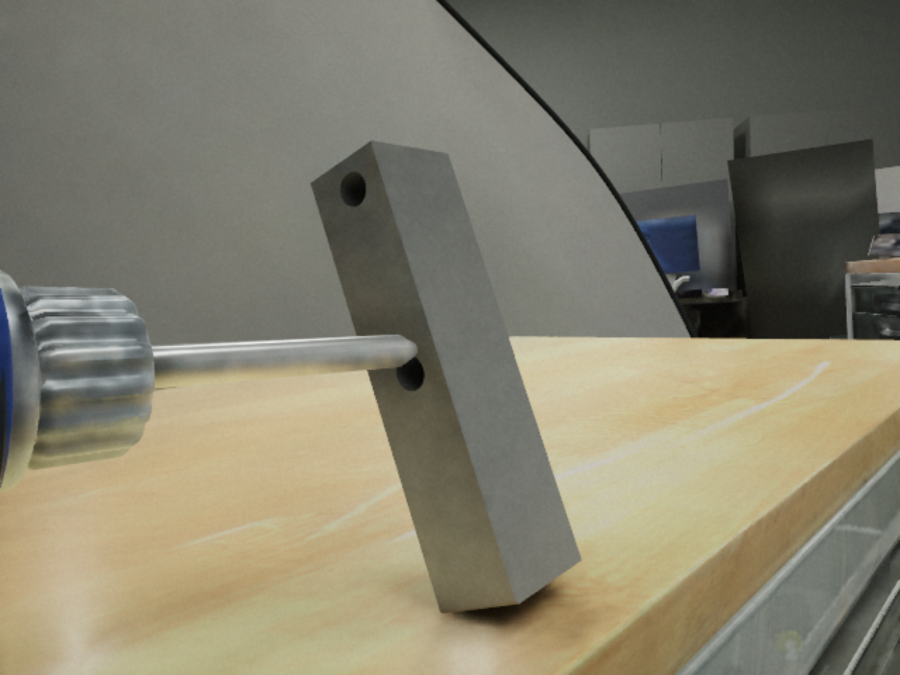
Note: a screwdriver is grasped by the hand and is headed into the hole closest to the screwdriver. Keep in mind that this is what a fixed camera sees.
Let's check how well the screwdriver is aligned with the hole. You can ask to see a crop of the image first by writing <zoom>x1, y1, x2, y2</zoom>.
<zoom>320, 280, 510, 470</zoom>
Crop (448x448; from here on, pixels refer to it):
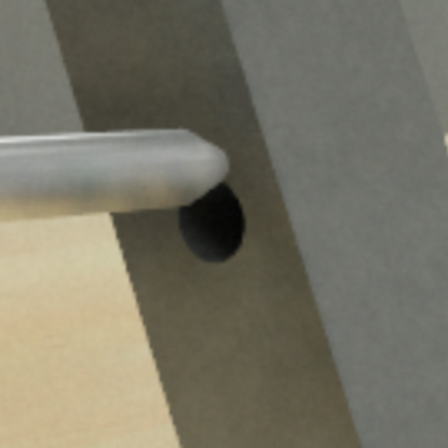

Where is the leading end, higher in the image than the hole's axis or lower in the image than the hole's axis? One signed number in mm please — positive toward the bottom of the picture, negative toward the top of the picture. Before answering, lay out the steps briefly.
Leading end at (215, 165), hole at (211, 220)
Gap along the axis ≈ 3.3 mm
Pushed straight in, it lands at (240, 161)
Its miss has a component of 53.4 px toward the top of the picture
Scale that way ≈ 11.65 px/mm
Offset = 53.4 / 11.65 = 4.6 mm
Final answer: -4.6

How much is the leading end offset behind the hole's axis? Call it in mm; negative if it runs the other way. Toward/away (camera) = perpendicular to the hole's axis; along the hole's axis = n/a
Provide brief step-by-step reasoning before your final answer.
Leading end at (215, 165), hole at (211, 220)
Gap along the axis ≈ 3.3 mm
Pushed straight in, it lands at (240, 161)
Its miss has a component of 39.5 px toward the viewer
Scale that way ≈ 8.86 px/mm
Offset = 39.5 / 8.86 = 4.5 mm
Final answer: -4.5

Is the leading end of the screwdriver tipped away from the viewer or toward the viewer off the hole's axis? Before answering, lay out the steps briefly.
Leading end at (215, 165)
10 mm back along its center line: (125, 170)
If it were straight, that would be at (134, 178)
The difference has a component of 8.3 px away from the viewer
At about 9.19 px/mm, that's 8.3 / 9.19 = 0.9 mm
Its tail end leans asin(0.9 / 10) = 5° that way, so its leading end points toward the viewer
Final answer: toward

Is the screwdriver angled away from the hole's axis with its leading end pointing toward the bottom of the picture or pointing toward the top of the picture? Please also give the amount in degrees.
down, 4°

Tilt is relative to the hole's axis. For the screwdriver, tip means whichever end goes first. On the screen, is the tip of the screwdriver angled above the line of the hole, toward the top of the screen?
No
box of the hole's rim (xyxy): [178, 178, 244, 263]
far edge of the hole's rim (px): (179, 226)
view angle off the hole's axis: 41°
